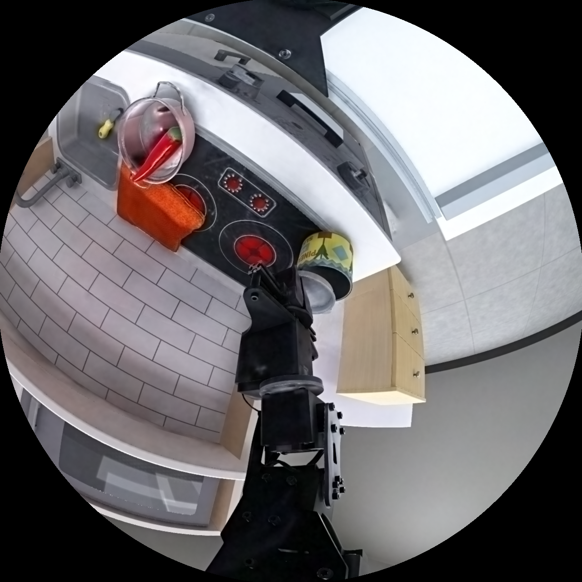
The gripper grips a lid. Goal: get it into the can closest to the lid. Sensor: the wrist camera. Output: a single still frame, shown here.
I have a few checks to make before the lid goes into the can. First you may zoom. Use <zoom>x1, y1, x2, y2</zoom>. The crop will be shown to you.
<zoom>250, 210, 390, 350</zoom>
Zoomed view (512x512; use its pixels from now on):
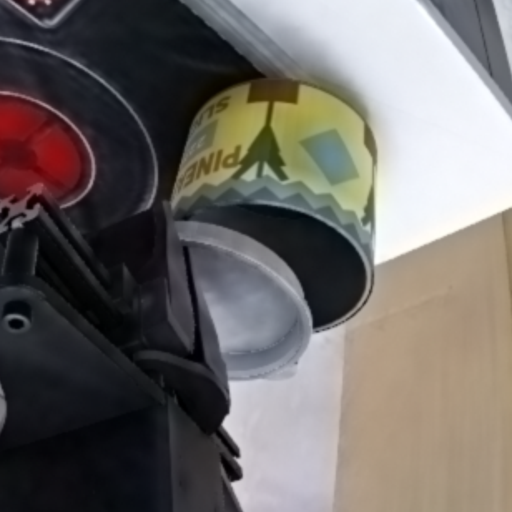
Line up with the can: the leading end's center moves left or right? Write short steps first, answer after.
Leading end at (205, 291), can at (263, 275)
Gap along the axis ≈ 5.9 mm
Pushed straight in, it lands at (208, 275)
Its miss has a component of 54.2 px left
Scale that way ≈ 3.44 px/mm
Offset = 54.2 / 3.44 = 15.8 mm
Answer: right
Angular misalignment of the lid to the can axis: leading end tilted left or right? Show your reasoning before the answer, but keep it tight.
Leading end at (205, 291)
10 mm back along its center line: (197, 318)
If it were straight, that would be at (199, 319)
The difference has a component of 2.1 px left
At about 3.56 px/mm, that's 2.1 / 3.56 = 0.6 mm
Its tail end leans asin(0.6 / 10) = 3° that way, so its leading end points right
Answer: right
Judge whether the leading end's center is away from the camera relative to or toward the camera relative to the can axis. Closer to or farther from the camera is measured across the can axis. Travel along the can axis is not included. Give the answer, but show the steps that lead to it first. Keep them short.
Leading end at (205, 291), can at (263, 275)
Gap along the axis ≈ 5.9 mm
Pushed straight in, it lands at (208, 275)
Its miss has a component of 10.6 px away from the camera
Scale that way ≈ 2.08 px/mm
Offset = 10.6 / 2.08 = 5.1 mm
Answer: away
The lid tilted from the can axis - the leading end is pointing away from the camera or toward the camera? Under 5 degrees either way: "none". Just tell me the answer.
none
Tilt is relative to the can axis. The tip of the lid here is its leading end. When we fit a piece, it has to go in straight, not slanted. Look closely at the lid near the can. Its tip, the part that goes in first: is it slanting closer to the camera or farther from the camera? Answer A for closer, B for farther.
B
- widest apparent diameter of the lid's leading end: 201 px
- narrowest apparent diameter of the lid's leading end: 121 px
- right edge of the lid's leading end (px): (303, 315)
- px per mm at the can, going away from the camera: 2.1
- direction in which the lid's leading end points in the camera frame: [0.27, -0.77, 0.58]
